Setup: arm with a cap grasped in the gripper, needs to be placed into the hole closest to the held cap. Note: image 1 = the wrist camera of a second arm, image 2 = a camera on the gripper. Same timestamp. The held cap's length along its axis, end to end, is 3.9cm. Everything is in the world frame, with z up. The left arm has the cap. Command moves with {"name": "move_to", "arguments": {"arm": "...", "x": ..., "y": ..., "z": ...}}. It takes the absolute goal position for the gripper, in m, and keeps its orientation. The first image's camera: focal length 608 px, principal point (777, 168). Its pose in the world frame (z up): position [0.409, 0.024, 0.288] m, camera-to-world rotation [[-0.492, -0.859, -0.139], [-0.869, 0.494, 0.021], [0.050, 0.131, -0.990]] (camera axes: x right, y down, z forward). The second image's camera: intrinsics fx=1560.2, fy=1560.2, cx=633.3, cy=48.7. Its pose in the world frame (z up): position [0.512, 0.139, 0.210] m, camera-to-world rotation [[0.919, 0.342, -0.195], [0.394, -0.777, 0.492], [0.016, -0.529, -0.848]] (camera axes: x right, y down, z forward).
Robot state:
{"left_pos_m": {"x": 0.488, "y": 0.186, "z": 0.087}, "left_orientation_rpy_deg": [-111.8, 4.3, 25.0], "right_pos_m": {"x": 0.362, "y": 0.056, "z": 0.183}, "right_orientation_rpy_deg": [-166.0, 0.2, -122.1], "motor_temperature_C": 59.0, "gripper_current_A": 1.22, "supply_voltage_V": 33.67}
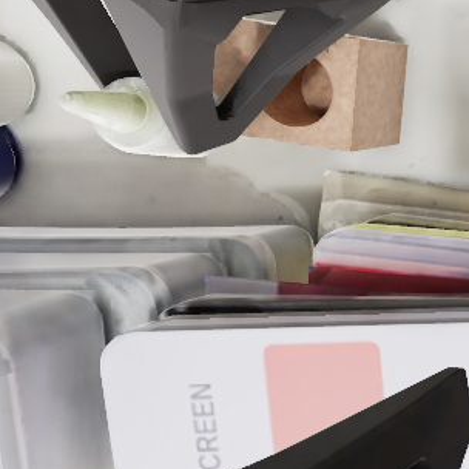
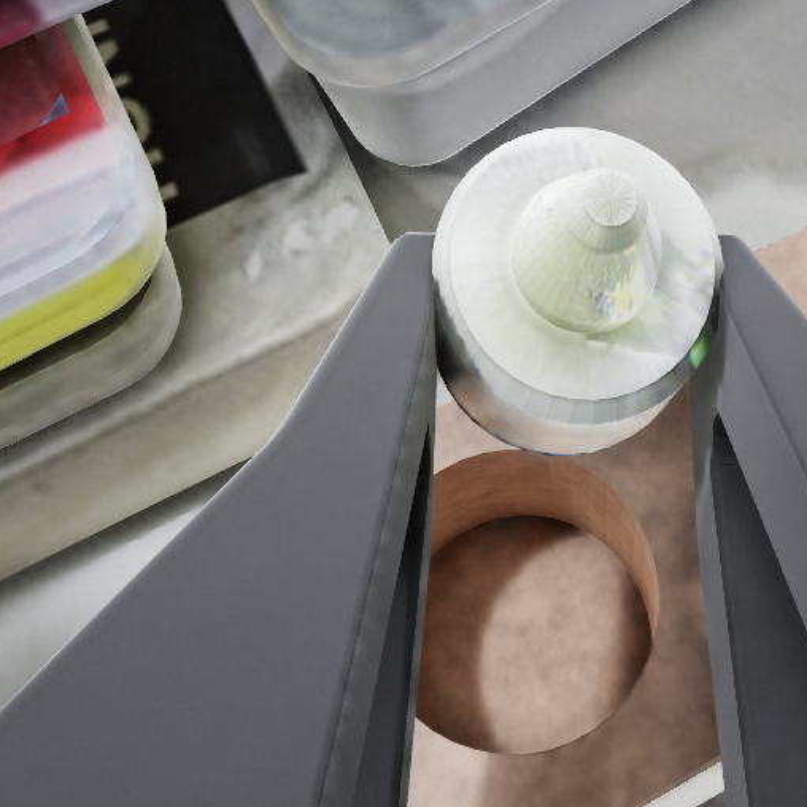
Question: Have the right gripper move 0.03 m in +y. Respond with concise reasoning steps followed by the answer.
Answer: Now at {"x": 0.362, "y": 0.056, "z": 0.183}
Move by {"x": 0.000, "y": 0.030, "z": 0.000}
x: 0.362 + 0.000 = 0.362
y: 0.056 + 0.030 = 0.086
z: 0.183 + 0.000 = 0.183
Answer: {"name": "move_to", "arguments": {"arm": "right", "x": 0.362, "y": 0.086, "z": 0.183}}
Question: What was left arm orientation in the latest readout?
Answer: [-111.8, 4.3, 25.0]
